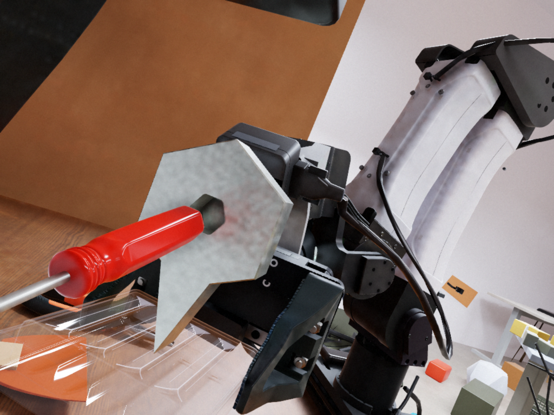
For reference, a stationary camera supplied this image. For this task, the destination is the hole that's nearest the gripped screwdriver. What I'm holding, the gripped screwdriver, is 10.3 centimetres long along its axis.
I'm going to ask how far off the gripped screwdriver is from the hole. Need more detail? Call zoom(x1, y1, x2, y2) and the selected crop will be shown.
zoom(110, 130, 280, 300)
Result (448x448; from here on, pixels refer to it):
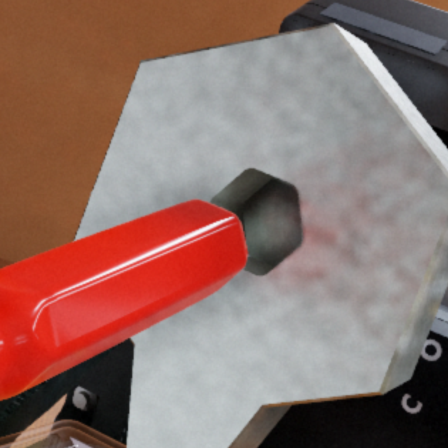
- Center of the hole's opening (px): [255, 221]
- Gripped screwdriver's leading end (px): [214, 241]
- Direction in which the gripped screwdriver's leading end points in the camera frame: [0.28, -0.18, 0.94]
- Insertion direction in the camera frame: [0.22, 0.03, 0.98]
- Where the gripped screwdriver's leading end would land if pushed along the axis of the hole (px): [247, 240]
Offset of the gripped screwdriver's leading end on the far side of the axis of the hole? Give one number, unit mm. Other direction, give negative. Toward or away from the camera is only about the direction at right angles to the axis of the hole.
1.1
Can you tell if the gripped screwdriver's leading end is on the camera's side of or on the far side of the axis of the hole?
Far side
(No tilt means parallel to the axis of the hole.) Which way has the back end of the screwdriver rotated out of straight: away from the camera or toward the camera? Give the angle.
Away from the camera, 3.7°
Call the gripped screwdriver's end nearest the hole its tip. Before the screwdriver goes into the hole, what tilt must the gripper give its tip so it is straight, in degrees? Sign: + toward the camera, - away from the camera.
-3.7°
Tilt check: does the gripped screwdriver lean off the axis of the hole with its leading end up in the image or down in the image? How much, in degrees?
Up, 12.1 degrees
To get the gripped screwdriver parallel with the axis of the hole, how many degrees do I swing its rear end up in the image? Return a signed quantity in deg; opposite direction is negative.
12.1
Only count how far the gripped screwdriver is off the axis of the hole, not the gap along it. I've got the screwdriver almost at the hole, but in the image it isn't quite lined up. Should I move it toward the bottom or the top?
top
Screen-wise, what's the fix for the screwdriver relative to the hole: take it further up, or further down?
Take it further up on the screen.
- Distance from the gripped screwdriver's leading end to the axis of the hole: 2.8 mm
